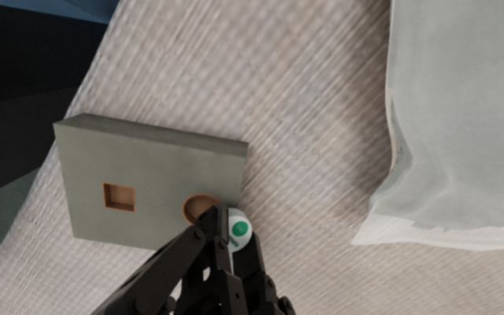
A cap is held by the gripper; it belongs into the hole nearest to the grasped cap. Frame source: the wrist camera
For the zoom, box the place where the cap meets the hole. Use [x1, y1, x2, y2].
[150, 120, 330, 300]
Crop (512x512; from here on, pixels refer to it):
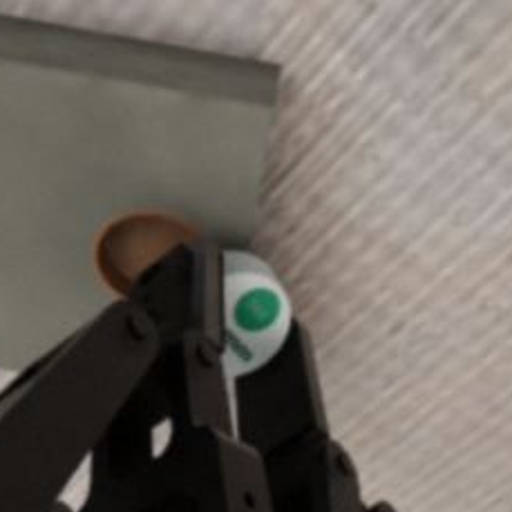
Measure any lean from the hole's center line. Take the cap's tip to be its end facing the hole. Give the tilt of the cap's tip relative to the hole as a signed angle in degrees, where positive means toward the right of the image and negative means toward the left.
-17°
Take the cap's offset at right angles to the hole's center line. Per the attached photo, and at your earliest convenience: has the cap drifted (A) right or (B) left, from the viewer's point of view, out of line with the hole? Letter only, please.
A
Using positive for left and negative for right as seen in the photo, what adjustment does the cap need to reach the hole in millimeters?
+22 mm
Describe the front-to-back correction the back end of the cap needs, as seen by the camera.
Leaning away from the camera
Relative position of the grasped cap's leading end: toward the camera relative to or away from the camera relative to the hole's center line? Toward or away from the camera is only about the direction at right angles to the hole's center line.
Away
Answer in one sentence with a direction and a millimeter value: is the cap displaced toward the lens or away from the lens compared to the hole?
It is displaced 2 mm away from the lens.
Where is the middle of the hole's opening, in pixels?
(153, 261)
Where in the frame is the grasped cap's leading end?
(223, 301)
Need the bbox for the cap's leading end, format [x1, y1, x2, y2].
[167, 249, 277, 352]
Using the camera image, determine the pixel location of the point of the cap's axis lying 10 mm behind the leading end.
(232, 321)
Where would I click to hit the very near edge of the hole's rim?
(164, 216)
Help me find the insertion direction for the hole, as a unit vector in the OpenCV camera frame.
[0.03, -0.41, 0.91]
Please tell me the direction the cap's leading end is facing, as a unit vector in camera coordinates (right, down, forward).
[-0.32, -0.25, 0.92]
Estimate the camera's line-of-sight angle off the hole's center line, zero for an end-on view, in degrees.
40°
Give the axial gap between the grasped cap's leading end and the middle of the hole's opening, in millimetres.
7 mm
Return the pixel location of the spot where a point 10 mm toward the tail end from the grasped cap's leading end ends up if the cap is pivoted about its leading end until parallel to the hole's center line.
(219, 327)
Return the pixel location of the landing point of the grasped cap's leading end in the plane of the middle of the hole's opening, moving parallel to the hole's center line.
(227, 285)
